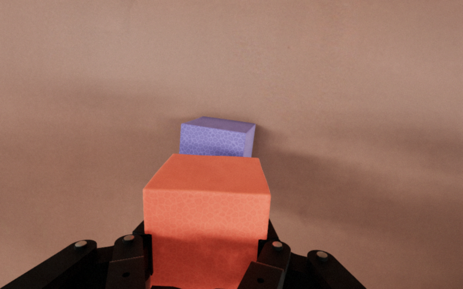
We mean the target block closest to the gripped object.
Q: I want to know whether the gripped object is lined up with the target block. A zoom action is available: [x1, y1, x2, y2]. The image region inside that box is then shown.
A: [70, 59, 300, 289]
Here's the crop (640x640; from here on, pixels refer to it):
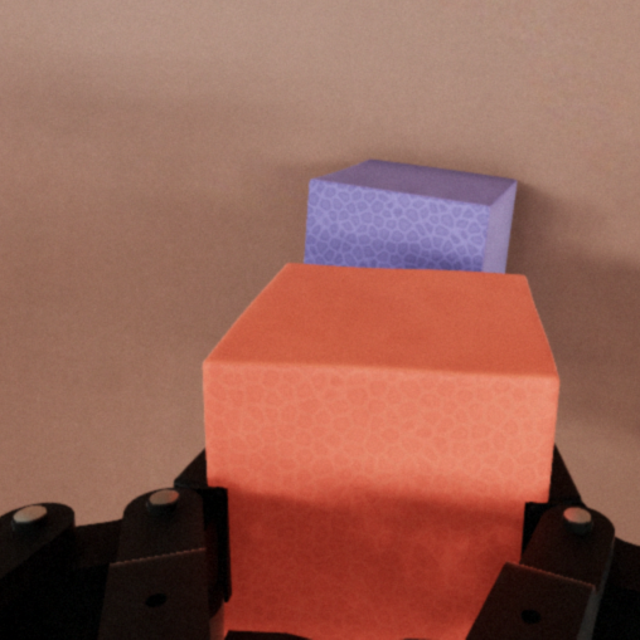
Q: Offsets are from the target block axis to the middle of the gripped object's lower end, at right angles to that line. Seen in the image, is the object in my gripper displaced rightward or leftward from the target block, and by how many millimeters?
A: Rightward, 17.4 mm
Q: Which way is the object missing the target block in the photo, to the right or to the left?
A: It's missing it to the right.
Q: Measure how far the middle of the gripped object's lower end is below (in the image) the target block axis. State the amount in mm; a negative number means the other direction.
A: 12.5
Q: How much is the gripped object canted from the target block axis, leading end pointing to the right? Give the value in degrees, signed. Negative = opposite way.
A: -12
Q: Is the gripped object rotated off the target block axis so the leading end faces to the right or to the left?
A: Left
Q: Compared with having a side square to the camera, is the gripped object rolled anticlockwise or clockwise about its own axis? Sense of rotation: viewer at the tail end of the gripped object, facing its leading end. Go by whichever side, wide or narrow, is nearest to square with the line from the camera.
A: Anticlockwise
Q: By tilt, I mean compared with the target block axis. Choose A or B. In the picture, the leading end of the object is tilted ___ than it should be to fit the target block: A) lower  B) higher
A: B
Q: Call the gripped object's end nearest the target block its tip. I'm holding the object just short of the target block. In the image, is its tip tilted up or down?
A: Up
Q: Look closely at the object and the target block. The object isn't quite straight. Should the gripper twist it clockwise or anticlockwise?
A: clockwise
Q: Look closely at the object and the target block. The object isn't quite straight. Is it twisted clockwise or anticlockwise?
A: anticlockwise
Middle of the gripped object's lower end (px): (401, 378)
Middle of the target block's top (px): (387, 283)
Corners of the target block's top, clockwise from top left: (307, 177), (491, 205), (467, 387), (295, 352)
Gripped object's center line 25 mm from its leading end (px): (392, 427)
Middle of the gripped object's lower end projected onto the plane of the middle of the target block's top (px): (440, 324)
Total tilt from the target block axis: 12°
